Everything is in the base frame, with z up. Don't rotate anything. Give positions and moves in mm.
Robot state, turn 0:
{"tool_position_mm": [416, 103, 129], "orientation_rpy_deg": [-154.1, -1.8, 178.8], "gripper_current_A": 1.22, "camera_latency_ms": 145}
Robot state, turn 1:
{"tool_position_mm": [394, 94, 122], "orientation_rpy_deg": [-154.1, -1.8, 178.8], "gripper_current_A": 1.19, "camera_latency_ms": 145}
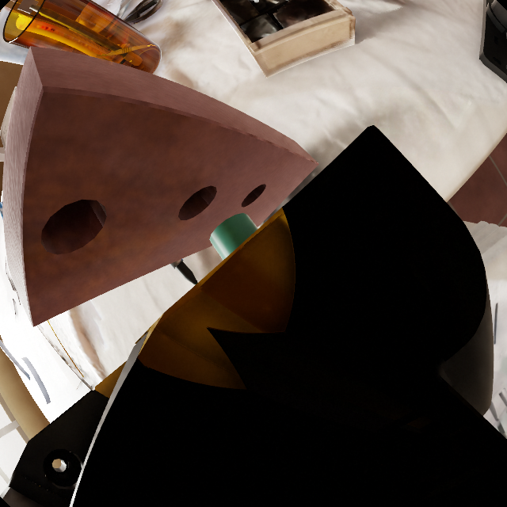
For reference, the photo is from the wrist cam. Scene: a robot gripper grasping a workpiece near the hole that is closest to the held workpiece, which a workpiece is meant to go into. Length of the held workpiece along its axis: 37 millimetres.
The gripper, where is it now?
[394, 94, 122]
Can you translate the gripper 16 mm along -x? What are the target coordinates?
[378, 94, 122]
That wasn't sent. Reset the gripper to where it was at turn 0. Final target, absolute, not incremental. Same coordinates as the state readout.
[416, 103, 129]
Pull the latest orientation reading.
[-154.1, -1.8, 178.8]
